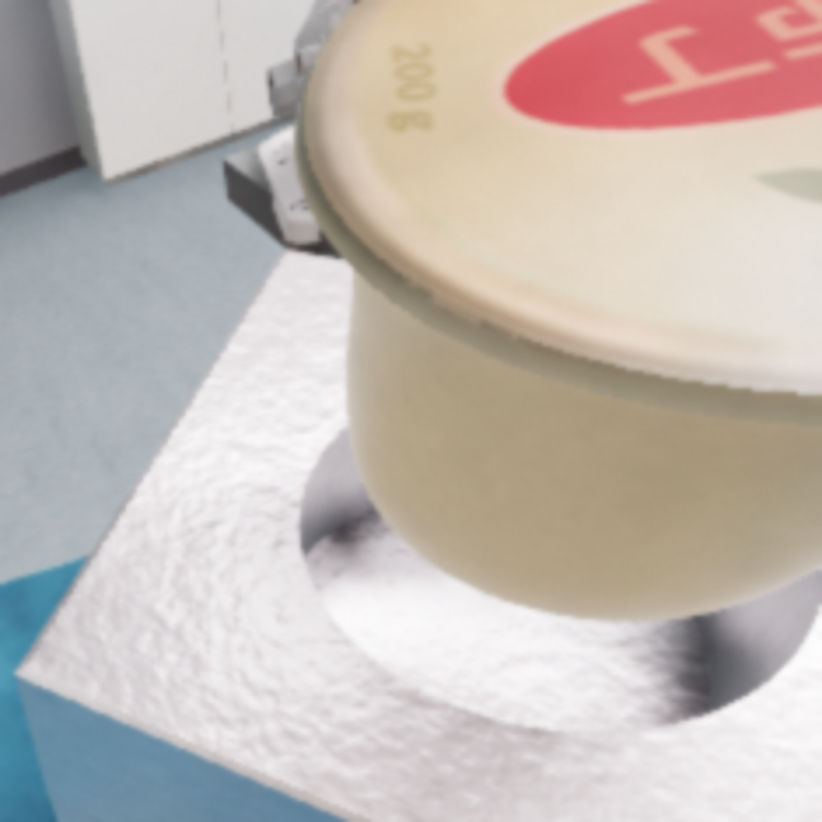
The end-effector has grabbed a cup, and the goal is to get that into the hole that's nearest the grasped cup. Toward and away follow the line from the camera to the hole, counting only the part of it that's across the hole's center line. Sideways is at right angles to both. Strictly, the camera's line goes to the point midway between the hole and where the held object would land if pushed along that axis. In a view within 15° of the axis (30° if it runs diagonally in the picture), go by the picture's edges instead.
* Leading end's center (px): (578, 452)
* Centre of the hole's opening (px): (540, 528)
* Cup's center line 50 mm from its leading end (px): (782, 61)
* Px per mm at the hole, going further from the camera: 5.8
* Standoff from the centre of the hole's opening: 12 mm
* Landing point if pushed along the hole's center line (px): (548, 508)
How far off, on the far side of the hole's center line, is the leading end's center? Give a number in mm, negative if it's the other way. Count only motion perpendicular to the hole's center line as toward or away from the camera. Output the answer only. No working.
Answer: +4
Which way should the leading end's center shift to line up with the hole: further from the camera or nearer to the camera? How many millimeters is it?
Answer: Nearer, 4 mm
